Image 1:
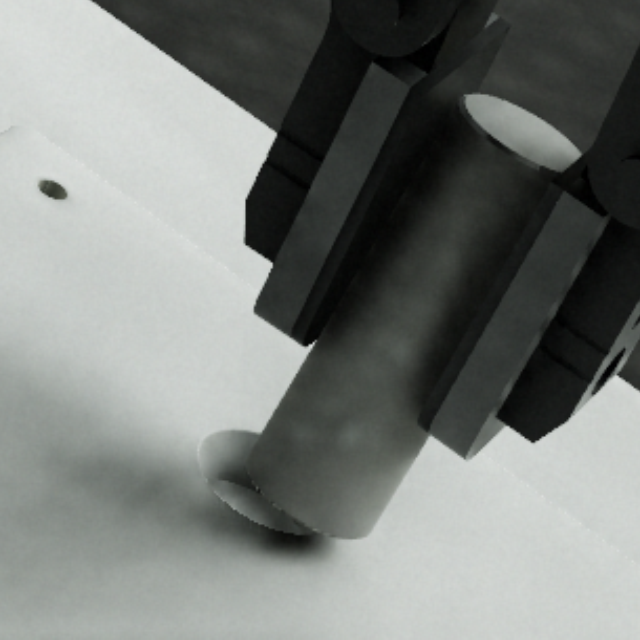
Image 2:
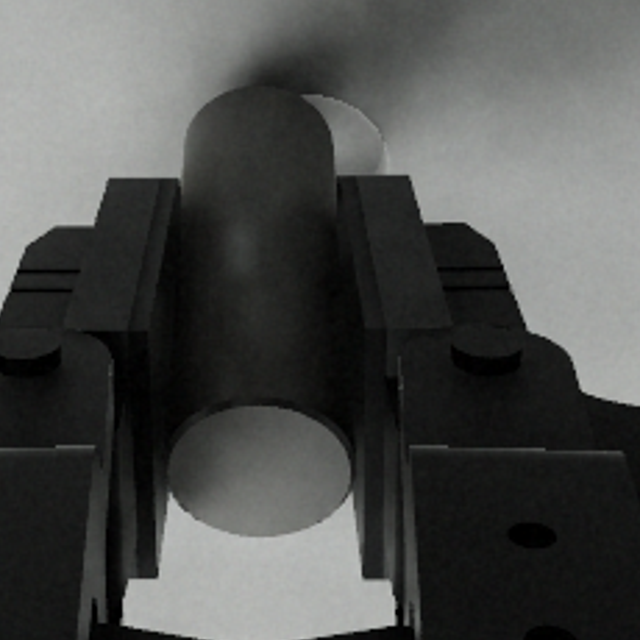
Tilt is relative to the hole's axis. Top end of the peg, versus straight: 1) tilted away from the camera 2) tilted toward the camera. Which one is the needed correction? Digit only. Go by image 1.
2
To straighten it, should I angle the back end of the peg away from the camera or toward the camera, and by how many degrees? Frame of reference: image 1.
Toward the camera, 10.0 degrees
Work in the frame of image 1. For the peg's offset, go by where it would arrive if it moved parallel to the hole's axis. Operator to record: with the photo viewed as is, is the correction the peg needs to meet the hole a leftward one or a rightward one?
Leftward
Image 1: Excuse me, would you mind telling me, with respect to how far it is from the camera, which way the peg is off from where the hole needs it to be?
Too near the camera
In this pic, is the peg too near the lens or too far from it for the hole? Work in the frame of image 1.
Too near
